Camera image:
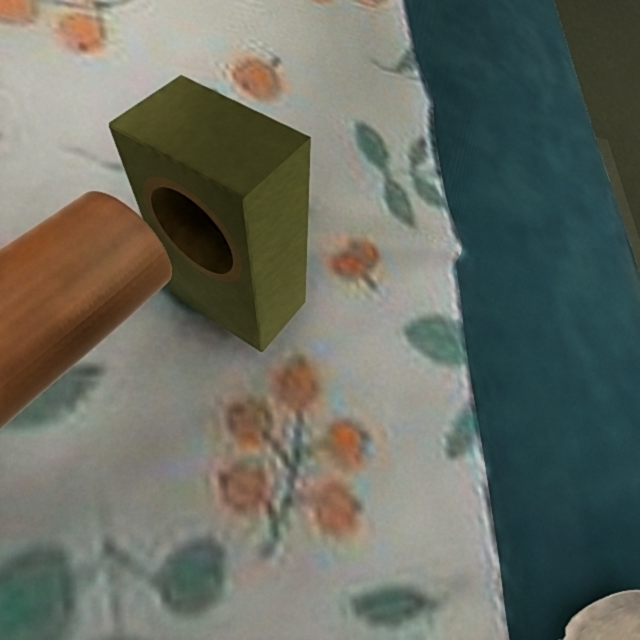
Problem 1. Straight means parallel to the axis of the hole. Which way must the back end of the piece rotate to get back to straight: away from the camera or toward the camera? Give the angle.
Away from the camera, 6°
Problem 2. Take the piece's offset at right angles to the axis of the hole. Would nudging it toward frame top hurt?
Yes
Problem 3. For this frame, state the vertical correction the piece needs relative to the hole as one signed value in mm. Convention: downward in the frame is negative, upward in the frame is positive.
-8.5 mm
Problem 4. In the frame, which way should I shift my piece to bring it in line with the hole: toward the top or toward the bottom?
bottom
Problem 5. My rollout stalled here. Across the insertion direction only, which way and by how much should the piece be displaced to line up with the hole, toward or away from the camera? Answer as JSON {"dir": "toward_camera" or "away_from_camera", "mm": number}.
{"dir": "away_from_camera", "mm": 14.1}
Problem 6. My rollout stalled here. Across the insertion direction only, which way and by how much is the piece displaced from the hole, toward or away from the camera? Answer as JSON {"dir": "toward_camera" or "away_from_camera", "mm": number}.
{"dir": "toward_camera", "mm": 14.1}
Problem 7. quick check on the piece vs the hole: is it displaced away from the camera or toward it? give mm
toward the camera, 14.1 mm
